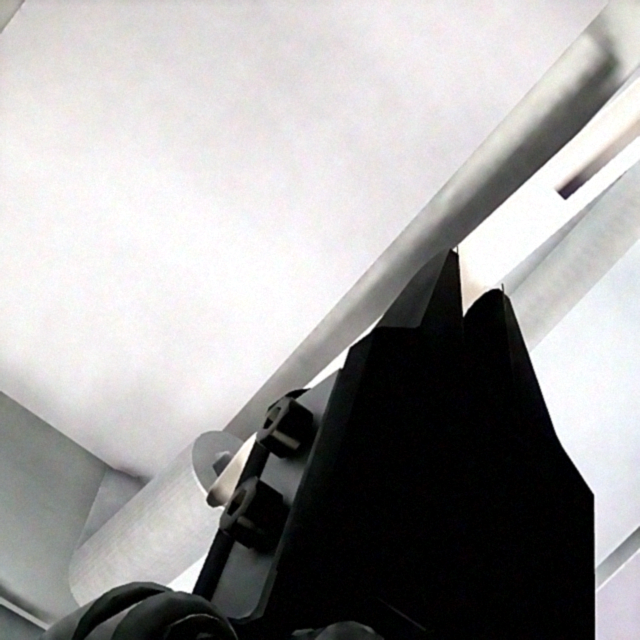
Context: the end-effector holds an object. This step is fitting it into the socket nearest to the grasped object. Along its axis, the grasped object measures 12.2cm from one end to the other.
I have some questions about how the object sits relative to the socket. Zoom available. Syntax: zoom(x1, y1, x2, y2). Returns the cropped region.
zoom(120, 420, 340, 640)
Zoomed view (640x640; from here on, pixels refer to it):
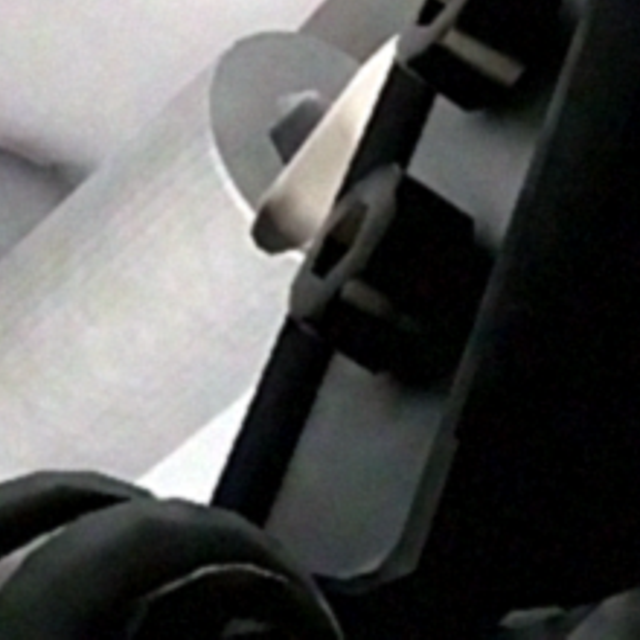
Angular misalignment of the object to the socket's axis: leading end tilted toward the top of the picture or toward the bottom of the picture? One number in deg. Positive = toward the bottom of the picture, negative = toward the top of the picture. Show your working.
Leading end at [267, 236]
10 mm back along its center line: [359, 155]
If it were straight, that would be at [360, 156]
The difference has a component of 2.4 px toward the top of the picture
At about 16.0 px/mm, that's 2.4 / 16.0 = 0.2 mm
Its rear end leans asin(0.2 / 10) = 1° that way, so its leading end points toward the bottom of the picture
So: 1
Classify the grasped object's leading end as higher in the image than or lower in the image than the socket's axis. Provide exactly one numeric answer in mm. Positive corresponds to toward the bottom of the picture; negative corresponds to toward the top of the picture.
2.0
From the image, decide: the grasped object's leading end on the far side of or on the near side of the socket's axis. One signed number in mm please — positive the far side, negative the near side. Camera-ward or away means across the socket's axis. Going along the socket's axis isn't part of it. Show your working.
Leading end at [267, 236], socket at [324, 147]
Gap along the axis ≈ 1.4 mm
Pushed straight in, it lands at [254, 247]
Its miss has a component of 117.4 px to the near side
Scale that way ≈ 9.99 px/mm
Offset = 117.4 / 9.99 = 11.8 mm
So: -11.8
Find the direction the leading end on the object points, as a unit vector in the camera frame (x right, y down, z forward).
[-0.64, 0.63, 0.44]
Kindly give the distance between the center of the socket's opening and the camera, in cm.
14.8 cm
